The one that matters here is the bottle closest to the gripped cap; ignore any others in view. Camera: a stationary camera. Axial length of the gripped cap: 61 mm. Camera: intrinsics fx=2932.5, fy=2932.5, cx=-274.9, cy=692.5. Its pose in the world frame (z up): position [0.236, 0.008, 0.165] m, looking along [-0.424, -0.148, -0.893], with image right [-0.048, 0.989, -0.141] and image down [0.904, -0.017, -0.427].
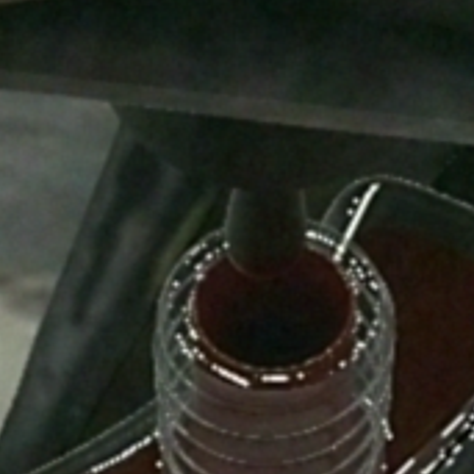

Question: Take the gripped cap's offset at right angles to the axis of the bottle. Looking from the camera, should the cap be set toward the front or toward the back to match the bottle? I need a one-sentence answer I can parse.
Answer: It should be set toward the front.

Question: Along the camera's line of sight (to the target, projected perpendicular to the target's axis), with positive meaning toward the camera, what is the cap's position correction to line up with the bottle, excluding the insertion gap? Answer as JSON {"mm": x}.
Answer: {"mm": 1.8}

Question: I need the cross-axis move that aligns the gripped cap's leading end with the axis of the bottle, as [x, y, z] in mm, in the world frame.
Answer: [1.8, 0.4, 0.0]

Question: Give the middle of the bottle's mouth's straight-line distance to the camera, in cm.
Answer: 14.8 cm

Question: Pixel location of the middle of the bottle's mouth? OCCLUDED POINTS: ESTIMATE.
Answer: (273, 303)

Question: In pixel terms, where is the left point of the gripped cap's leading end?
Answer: (224, 247)

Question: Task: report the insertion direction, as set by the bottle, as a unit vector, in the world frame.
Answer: [0.00, 0.00, -1.00]

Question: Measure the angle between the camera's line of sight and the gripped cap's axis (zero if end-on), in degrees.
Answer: 21.2 degrees

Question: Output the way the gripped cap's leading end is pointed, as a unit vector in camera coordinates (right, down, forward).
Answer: [0.16, 0.22, 0.96]

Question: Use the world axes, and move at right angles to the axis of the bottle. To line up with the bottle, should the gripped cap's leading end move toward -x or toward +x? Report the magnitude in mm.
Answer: +x, 1.8 mm

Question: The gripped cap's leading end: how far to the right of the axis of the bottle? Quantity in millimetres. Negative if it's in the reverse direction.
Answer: -0.5

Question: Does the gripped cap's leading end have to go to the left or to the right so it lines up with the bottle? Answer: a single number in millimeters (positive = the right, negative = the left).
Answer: 0.5

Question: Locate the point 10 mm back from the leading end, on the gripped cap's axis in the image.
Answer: (268, 167)

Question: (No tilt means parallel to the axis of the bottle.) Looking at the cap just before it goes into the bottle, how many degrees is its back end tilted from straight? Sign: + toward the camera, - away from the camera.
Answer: +12.6°

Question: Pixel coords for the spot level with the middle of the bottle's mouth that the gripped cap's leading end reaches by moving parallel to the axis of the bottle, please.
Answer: (263, 272)
